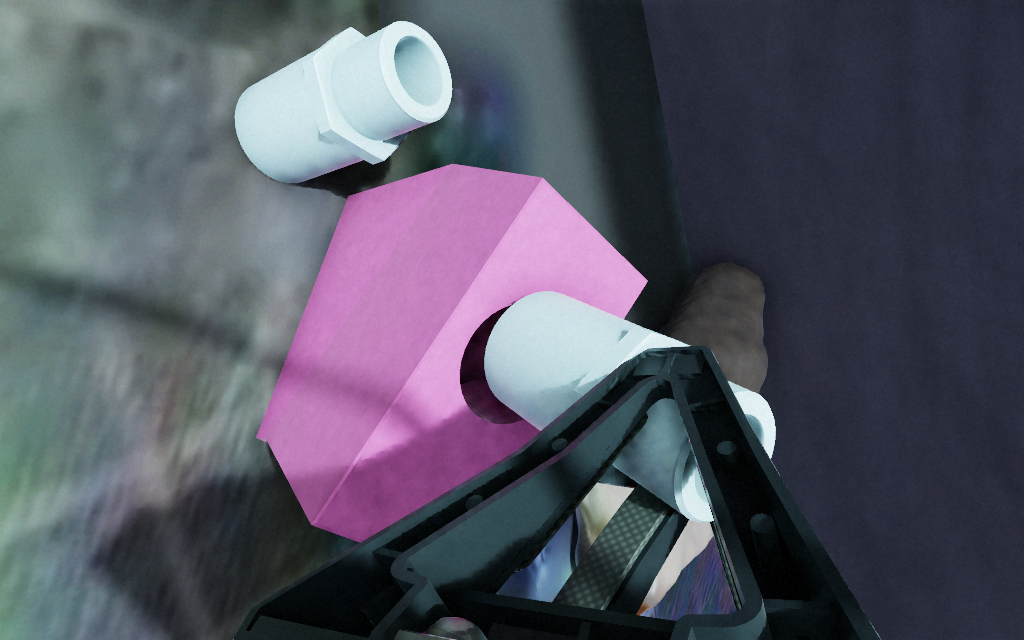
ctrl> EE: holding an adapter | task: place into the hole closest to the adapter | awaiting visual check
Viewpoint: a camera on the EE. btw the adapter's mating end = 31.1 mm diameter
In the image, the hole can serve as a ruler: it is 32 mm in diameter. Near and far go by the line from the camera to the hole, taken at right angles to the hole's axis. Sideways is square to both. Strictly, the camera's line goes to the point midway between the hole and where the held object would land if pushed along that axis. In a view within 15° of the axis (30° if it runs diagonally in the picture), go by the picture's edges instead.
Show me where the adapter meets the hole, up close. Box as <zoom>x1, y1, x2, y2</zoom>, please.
<zoom>400, 160, 750, 510</zoom>
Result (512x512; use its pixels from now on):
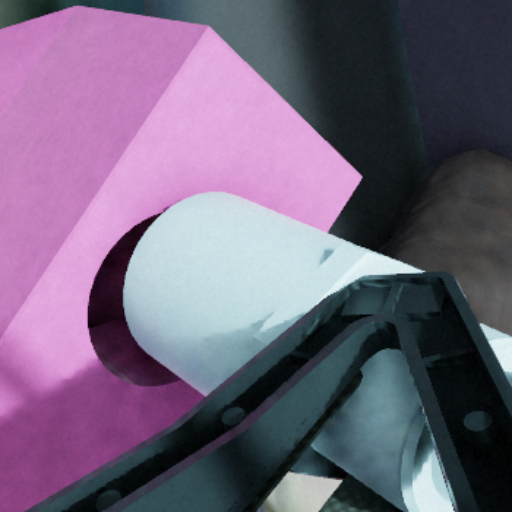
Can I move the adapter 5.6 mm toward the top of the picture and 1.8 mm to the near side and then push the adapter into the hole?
Not yet. That move goes the wrong way. Shift the adapter 5.6 mm toward the bottom of the picture and 1.8 mm to the near side. Then push it straight in.
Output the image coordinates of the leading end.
(201, 279)
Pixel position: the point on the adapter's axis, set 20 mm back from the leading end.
(272, 320)
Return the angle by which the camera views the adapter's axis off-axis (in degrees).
40°
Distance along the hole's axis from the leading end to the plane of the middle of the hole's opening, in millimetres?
2.4 mm
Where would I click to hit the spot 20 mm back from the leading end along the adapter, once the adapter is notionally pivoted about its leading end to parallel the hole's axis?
(273, 318)
